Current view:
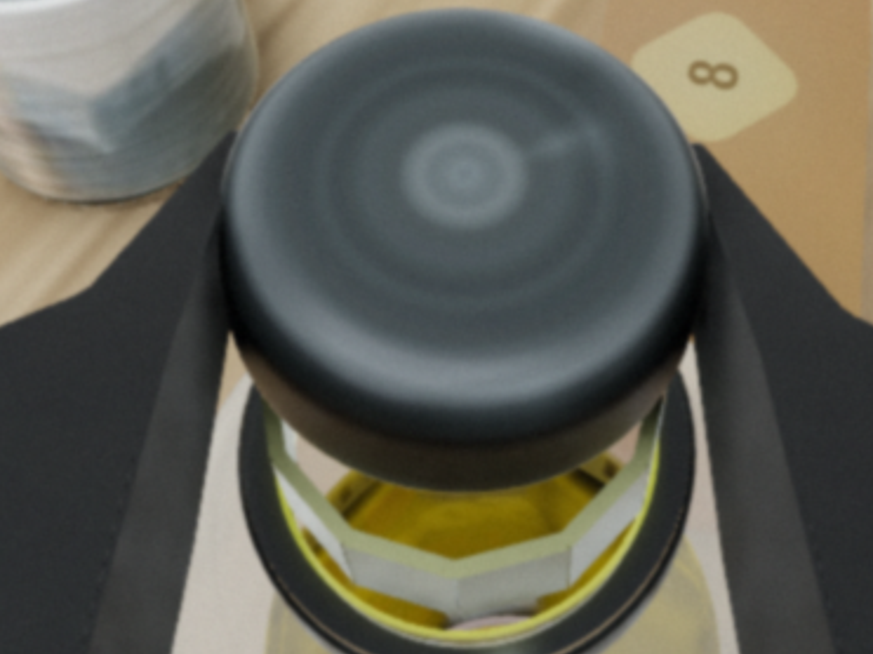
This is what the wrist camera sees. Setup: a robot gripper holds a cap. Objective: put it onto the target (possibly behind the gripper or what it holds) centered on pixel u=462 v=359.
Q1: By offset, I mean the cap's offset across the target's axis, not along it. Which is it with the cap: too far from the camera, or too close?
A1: Too far from the camera, 8 mm.
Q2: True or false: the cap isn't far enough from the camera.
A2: False
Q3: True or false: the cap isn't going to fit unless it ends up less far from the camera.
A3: True
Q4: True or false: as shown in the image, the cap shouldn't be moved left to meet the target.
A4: False
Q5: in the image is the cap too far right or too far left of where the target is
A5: too far right
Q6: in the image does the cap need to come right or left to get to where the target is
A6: left
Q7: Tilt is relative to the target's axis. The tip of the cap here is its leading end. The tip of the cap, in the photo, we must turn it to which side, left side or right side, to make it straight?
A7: right
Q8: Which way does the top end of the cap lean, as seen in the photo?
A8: Right
